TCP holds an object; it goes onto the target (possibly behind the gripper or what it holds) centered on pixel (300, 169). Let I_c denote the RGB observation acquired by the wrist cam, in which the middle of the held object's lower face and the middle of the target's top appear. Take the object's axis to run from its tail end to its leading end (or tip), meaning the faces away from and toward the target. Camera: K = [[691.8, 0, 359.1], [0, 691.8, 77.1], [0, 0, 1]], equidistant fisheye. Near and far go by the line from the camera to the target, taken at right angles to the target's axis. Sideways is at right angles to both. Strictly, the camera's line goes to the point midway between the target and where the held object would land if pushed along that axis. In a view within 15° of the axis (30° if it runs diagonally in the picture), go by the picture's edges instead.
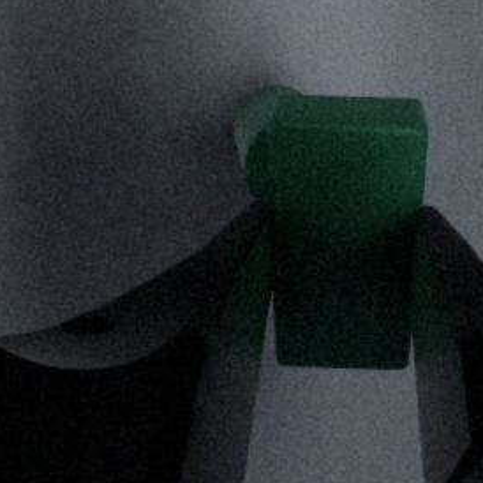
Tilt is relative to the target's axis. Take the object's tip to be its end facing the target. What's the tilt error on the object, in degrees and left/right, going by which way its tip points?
18° right
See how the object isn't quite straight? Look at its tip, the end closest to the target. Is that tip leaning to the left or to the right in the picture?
Right
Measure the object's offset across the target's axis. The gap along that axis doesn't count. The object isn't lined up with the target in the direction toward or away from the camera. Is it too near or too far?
Too far
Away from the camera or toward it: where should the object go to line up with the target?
Toward it
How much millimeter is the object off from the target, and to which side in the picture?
2.9 mm to the right
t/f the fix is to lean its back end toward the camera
true
